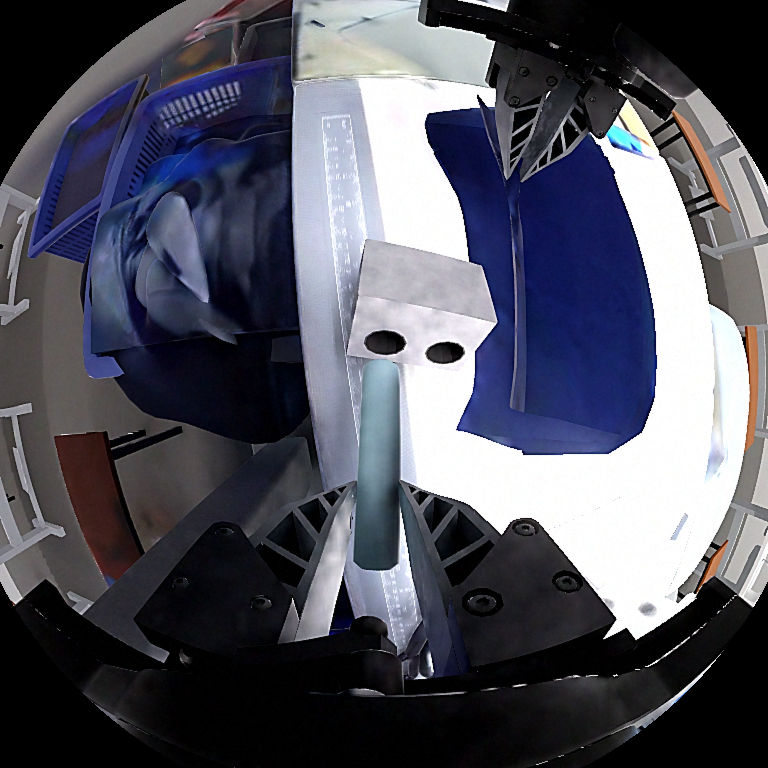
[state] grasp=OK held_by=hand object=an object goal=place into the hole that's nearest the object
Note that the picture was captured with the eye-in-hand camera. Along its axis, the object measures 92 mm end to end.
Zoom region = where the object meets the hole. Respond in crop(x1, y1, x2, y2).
crop(270, 260, 480, 470)
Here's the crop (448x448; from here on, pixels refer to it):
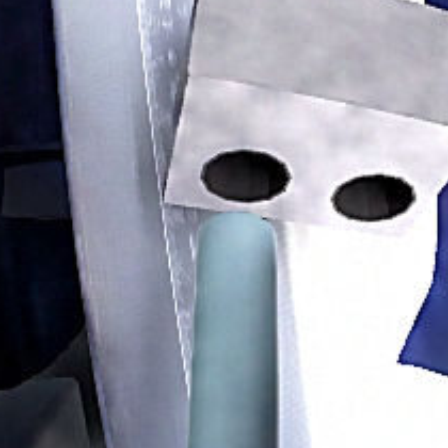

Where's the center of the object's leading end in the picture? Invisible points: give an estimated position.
(237, 224)

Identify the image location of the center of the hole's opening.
(245, 177)

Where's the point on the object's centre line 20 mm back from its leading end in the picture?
(235, 303)

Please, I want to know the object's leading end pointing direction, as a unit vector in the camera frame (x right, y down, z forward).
[0.02, -0.87, 0.50]

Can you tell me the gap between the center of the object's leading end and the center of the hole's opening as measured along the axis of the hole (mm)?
12

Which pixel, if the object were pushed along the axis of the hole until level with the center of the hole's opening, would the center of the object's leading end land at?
(239, 181)

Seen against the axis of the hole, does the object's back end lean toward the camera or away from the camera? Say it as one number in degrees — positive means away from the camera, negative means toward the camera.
0

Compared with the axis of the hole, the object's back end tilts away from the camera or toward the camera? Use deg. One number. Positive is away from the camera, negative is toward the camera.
0

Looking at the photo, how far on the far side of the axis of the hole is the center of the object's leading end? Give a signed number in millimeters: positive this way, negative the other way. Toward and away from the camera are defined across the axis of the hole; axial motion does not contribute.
2

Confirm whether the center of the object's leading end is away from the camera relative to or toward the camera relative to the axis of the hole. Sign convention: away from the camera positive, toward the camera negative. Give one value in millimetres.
2
